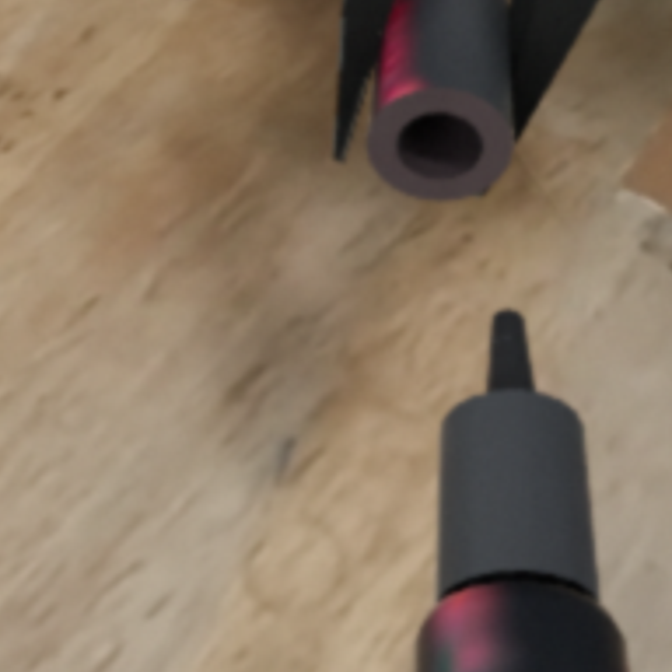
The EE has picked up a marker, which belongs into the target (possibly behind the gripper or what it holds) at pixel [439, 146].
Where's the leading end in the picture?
[507, 318]

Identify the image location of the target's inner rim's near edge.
[438, 112]

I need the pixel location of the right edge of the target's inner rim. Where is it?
[483, 146]

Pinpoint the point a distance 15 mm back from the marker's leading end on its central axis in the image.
[512, 462]

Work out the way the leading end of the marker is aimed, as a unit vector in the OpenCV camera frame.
[0.03, -0.66, 0.75]

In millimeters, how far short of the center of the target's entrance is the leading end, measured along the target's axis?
22.5 mm

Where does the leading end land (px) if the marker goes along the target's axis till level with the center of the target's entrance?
[502, 155]

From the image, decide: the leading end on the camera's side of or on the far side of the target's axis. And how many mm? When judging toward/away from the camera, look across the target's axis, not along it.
1.2 mm to the far side

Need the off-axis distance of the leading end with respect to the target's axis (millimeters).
6.7

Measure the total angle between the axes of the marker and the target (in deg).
0
